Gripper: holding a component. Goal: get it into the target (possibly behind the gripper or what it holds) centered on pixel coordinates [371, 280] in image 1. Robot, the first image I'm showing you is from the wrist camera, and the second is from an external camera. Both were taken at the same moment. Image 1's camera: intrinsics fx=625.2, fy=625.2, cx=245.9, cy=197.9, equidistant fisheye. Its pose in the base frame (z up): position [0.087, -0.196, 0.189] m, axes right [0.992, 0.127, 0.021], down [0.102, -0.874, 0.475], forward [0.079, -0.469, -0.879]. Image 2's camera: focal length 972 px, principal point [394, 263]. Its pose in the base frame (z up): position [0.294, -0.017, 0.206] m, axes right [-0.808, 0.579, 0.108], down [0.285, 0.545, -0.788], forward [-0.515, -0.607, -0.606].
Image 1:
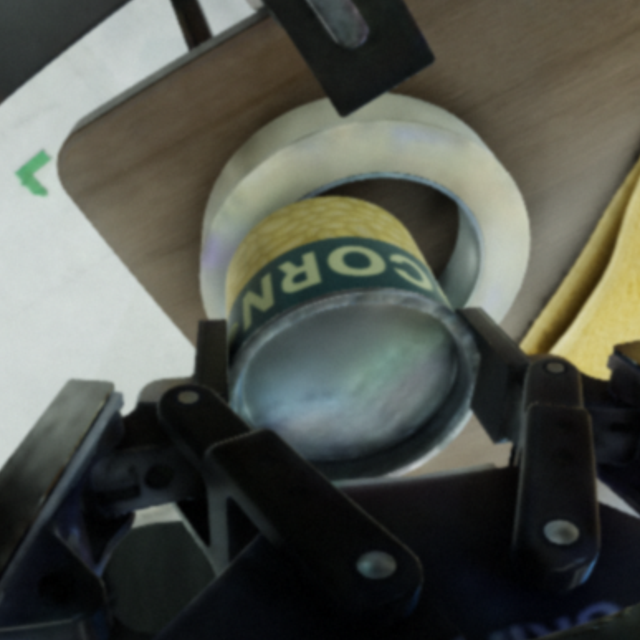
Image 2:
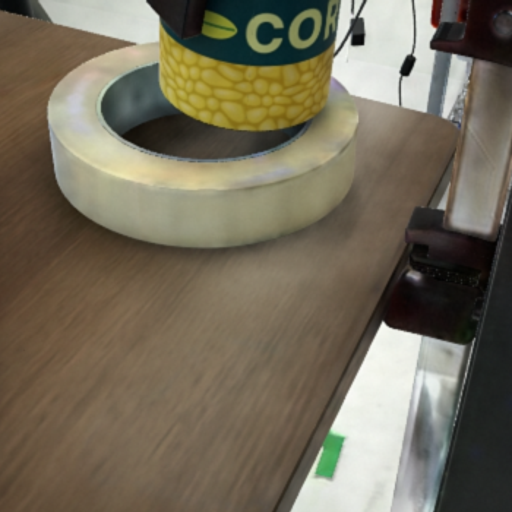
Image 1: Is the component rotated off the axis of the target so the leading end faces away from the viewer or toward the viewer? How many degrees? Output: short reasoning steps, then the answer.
If it were straight, the component would be seen about 37° from end-on
It's seen about 33° from end-on
Its tail end leans 37 - 33 = 4° toward the viewer, so its leading end points away from the viewer
Answer: Away, 4°

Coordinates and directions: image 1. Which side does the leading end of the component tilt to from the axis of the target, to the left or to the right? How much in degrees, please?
Left, 2°

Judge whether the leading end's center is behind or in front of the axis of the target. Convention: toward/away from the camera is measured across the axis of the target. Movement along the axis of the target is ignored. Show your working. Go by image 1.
Image 1: leading end at [325, 286], target at [371, 280]
Image 2: leading end at [245, 84], target at [206, 105]
Let g be the gap along the axis, d the offset away from image 1's camera, and s the offset to the right in image 1
s ≈ -15.2 mm
In image 1 it looks -2.6 mm out along the axis: 0.61 g + 0.79 d + 0.05 s = -2.6
In image 2 it looks 8.0 mm out along the axis: 0.88 g + 0.3 d - 0.38 s = 8.0
Solving: g = 4.5 mm, d = -5.8 mm
Answer: In front

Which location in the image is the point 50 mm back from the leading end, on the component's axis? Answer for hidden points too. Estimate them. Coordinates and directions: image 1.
[351, 388]

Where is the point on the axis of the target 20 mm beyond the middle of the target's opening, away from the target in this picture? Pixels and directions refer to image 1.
[383, 318]

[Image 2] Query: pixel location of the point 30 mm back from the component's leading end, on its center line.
[250, 12]

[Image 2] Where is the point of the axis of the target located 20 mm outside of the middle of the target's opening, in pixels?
[206, 55]

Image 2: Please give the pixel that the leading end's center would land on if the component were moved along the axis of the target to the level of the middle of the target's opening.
[245, 95]

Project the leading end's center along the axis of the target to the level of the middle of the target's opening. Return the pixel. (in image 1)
[323, 277]
